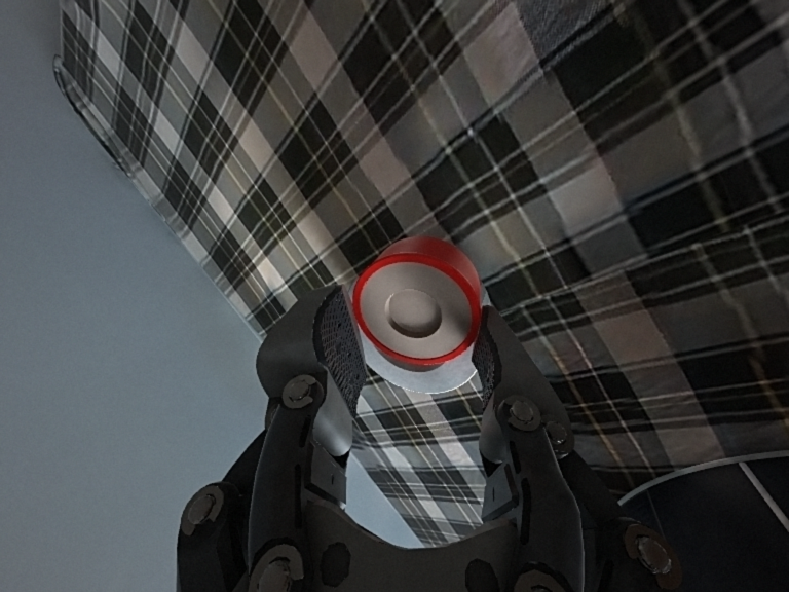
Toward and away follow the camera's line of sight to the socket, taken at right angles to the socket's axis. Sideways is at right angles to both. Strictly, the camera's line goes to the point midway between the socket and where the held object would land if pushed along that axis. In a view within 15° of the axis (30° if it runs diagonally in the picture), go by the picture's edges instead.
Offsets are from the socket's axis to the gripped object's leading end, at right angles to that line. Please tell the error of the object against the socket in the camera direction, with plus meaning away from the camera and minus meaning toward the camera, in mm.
-33 mm
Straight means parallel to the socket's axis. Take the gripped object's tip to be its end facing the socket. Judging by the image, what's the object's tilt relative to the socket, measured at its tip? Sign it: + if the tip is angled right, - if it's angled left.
-10°
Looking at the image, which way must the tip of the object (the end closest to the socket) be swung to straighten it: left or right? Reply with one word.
right
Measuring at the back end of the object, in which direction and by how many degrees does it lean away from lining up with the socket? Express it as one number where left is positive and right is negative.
-10°
